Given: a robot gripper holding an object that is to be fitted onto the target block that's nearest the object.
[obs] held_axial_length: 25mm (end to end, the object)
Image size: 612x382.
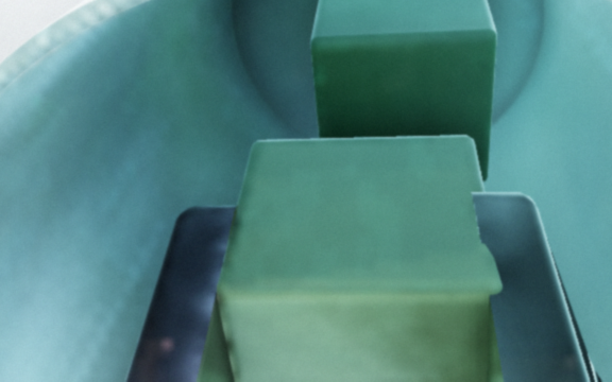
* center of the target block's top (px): [403, 117]
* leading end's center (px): [364, 220]
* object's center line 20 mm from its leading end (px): [362, 344]
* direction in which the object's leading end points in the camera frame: [0.09, -0.57, 0.82]
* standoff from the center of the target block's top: 21 mm
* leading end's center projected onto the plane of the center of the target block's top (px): [367, 132]
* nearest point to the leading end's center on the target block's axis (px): [406, 204]
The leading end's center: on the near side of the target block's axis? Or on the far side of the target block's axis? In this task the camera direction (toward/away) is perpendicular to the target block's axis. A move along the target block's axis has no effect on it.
far side
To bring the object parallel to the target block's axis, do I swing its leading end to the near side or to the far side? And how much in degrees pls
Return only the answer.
far side, 0.5°
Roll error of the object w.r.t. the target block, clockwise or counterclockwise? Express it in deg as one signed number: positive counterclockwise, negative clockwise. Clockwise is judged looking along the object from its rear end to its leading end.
-0.4
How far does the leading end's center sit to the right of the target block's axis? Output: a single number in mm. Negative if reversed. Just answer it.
-5
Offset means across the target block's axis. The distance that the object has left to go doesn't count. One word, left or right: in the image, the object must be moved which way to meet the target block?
right
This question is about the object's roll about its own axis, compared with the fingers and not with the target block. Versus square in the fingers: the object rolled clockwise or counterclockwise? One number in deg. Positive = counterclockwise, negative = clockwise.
-0.1
